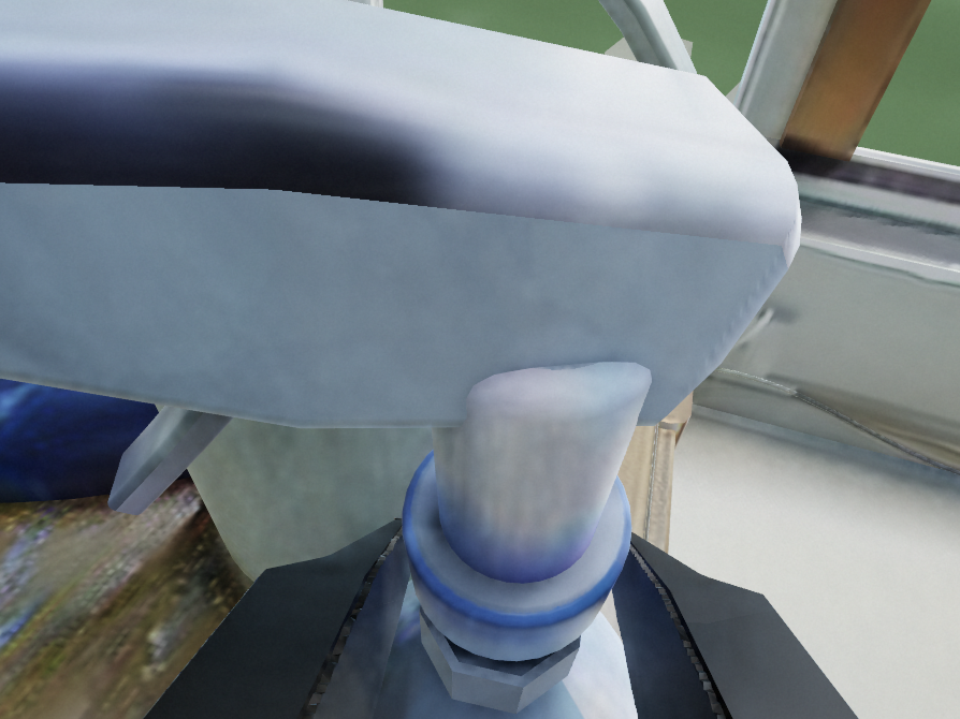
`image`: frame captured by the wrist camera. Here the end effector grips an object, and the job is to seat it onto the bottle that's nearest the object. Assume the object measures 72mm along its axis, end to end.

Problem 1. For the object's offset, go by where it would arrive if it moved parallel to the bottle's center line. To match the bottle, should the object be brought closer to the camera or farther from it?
Closer

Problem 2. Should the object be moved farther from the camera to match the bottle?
No

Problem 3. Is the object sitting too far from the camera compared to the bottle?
Yes

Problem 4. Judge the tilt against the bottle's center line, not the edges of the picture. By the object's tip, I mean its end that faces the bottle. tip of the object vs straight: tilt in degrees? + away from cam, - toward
+6.1°
